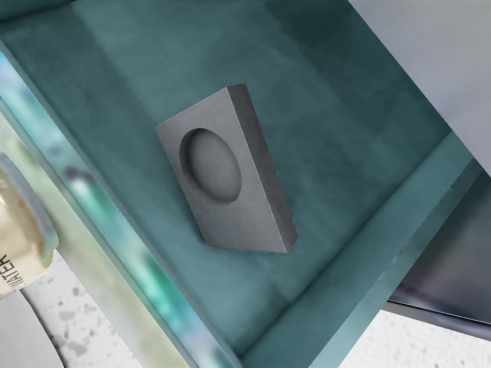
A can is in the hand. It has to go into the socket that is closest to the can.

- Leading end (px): (29, 200)
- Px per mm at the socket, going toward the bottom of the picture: 1.2
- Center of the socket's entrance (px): (208, 169)
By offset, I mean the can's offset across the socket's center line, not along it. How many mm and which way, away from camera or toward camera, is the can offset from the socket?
13 mm toward the camera.
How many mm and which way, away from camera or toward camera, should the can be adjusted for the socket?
13 mm away from the camera.
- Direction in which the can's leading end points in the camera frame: [0.59, -0.41, 0.70]
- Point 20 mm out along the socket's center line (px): (190, 178)
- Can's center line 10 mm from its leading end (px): (1, 210)
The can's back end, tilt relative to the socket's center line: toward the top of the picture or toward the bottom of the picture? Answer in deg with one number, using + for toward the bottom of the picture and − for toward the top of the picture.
1
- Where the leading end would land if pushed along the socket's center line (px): (204, 136)
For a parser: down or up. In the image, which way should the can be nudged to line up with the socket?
down
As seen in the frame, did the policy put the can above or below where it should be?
Above
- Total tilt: 1 degree
